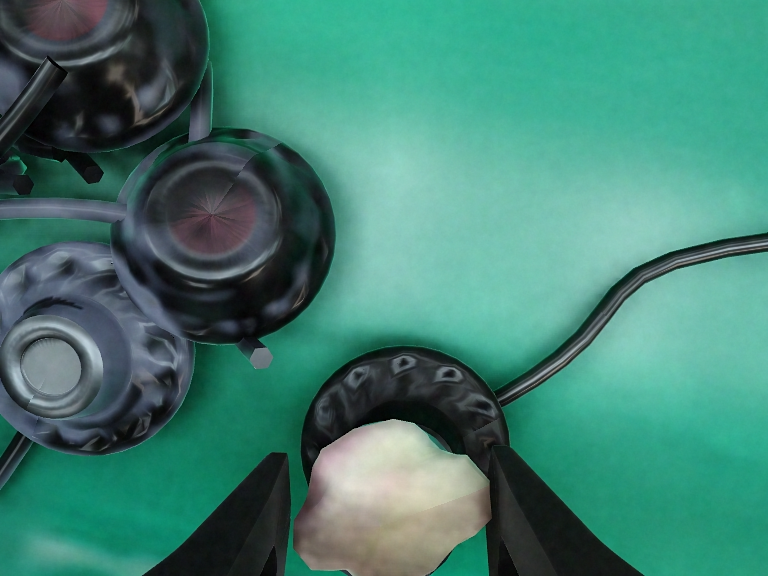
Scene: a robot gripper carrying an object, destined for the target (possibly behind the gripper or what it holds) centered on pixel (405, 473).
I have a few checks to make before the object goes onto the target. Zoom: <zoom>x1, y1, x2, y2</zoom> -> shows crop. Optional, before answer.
<zoom>240, 360, 450, 570</zoom>
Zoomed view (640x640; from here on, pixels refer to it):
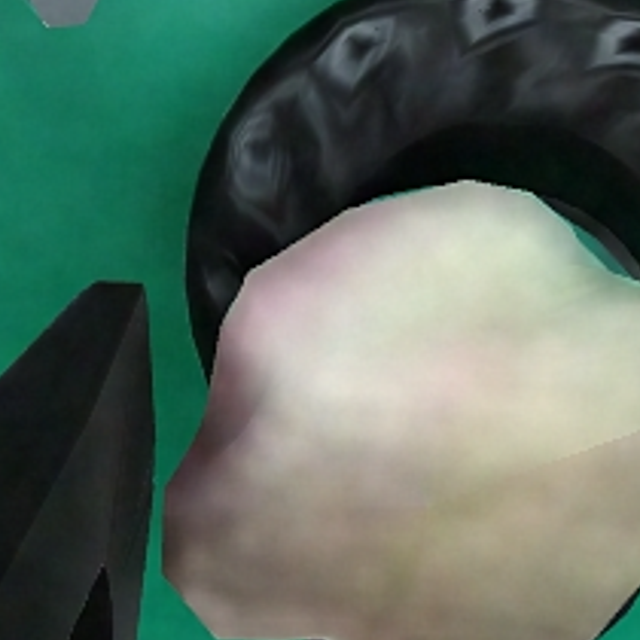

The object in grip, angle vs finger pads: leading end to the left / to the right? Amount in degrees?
right, 1°

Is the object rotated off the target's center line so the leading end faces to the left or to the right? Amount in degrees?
0°

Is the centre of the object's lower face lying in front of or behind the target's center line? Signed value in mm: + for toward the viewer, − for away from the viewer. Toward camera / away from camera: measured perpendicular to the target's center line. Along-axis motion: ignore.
-2

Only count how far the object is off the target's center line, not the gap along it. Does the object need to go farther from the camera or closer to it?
Closer to the camera, by 2 mm.

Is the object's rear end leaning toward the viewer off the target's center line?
yes

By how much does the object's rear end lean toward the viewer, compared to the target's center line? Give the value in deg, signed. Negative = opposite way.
6

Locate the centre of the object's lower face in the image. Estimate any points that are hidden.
(451, 408)

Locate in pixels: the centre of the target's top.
(505, 345)

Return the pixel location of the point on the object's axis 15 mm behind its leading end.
(446, 504)

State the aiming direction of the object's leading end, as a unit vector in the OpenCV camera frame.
[0.02, -0.01, 1.00]

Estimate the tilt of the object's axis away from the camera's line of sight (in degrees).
17°

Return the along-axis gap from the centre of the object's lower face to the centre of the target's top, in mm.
4 mm

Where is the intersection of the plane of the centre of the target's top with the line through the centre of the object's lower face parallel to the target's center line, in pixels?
(452, 377)
